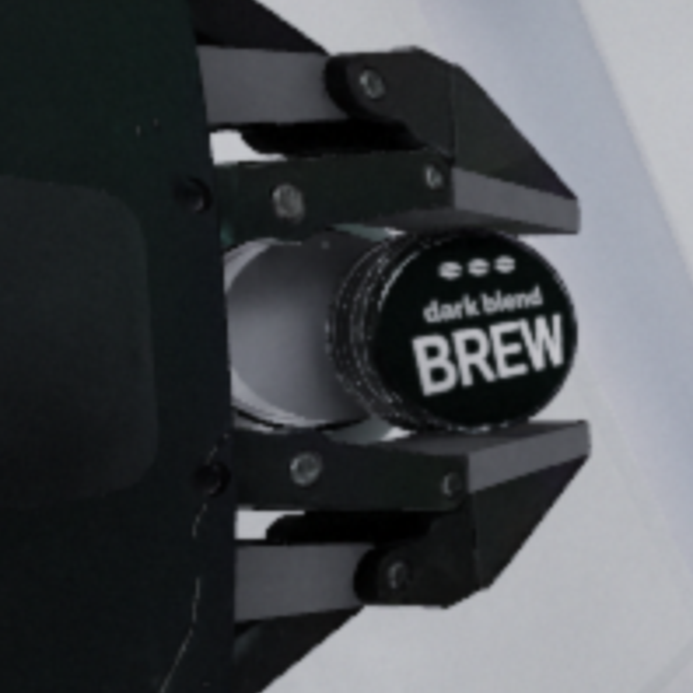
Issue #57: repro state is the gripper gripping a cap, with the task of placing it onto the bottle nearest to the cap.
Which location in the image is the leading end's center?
(439, 332)

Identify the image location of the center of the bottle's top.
(341, 326)

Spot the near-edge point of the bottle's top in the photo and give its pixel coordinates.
(219, 335)

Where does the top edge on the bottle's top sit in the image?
(329, 231)

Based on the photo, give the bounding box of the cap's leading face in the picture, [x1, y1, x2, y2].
[321, 232, 535, 432]

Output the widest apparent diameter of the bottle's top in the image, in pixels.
221 px

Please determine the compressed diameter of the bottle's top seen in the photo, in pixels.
187 px

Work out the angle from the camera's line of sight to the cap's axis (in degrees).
24°

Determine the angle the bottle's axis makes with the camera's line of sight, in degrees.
18°

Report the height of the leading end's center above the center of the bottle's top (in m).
0.0030 m

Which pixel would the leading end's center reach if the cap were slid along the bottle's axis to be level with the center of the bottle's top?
(432, 333)

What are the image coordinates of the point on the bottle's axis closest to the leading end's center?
(347, 326)

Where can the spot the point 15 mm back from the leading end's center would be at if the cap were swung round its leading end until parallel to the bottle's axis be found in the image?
(476, 330)

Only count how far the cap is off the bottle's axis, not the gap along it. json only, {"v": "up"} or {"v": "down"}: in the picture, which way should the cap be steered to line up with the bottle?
{"v": "up"}

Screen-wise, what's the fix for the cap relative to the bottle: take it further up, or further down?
Take it further up on the screen.

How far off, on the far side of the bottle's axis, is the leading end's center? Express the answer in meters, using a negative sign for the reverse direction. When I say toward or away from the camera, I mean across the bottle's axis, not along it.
0.0149
